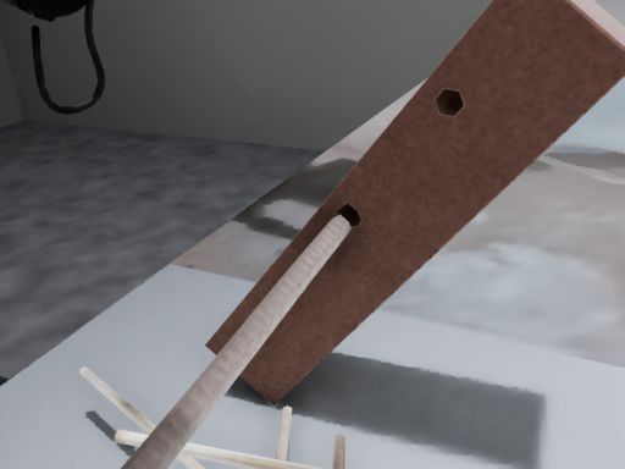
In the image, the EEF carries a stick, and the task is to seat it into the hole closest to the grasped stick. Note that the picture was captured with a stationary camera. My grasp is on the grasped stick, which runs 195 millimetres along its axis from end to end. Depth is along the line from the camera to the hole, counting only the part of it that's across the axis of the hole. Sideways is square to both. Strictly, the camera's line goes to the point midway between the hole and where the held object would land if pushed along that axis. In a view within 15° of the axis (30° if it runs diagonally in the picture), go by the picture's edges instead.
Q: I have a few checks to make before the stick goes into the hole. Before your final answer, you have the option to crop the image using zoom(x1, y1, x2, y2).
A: zoom(260, 170, 390, 300)
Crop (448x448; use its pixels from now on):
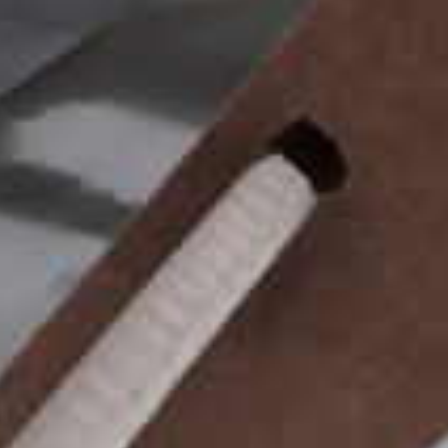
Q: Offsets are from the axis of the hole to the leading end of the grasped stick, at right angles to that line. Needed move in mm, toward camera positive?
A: 3.1 mm
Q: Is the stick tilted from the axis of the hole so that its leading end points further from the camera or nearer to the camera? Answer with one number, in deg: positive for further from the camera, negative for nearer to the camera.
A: 0.0
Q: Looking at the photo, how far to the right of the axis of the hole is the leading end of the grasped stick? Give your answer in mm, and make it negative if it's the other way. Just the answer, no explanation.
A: -0.1
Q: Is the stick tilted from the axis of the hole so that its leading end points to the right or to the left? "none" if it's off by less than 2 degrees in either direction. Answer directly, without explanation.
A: none
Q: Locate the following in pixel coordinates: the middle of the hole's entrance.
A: (303, 163)
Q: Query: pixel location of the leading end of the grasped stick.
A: (276, 194)
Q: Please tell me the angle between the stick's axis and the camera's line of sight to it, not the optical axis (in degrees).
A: 32.4
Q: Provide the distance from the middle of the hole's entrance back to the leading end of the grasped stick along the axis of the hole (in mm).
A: 1.7
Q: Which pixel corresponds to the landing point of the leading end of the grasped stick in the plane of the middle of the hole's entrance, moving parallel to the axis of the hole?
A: (283, 185)
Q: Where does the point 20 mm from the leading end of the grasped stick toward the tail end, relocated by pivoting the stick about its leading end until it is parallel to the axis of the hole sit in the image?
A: (188, 299)
